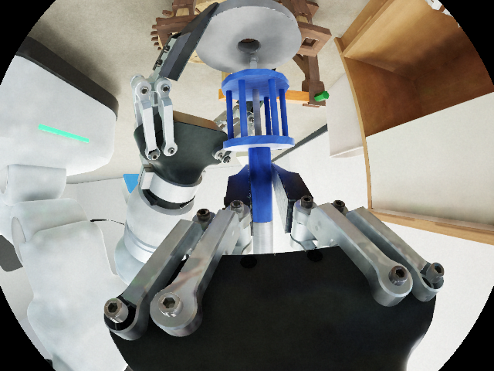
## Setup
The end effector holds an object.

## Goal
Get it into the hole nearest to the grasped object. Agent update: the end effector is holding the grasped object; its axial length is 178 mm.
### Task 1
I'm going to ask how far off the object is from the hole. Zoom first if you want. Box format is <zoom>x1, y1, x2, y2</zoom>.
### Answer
<zoom>200, 10, 300, 110</zoom>
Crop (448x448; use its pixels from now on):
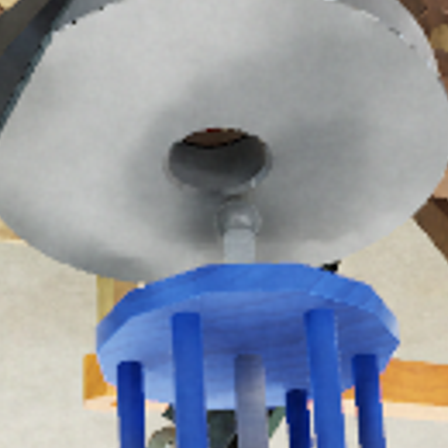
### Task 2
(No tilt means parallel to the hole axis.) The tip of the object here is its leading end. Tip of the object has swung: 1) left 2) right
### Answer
2
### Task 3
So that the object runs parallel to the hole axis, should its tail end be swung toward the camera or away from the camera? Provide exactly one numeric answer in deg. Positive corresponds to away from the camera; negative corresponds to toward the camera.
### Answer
-5.8
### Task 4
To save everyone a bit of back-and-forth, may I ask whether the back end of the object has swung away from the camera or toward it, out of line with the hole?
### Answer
Away
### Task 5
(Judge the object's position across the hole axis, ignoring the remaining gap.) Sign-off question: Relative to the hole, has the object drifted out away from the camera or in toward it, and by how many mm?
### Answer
Out away from the camera, 9.4 mm
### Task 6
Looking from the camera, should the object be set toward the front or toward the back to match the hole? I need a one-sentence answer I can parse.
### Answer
It should be set toward the front.
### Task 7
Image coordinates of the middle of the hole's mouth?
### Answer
(218,163)
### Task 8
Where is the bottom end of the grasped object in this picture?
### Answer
(235,203)
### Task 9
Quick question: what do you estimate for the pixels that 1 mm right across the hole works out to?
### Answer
6.0
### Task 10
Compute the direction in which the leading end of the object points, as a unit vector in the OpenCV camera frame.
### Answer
[-0.05, -0.99, -0.11]
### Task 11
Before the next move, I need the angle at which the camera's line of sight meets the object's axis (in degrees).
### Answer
55.8°
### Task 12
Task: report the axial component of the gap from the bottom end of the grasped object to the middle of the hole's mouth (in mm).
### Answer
2.1 mm
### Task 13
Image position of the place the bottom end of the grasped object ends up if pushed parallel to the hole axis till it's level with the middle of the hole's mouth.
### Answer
(234,195)
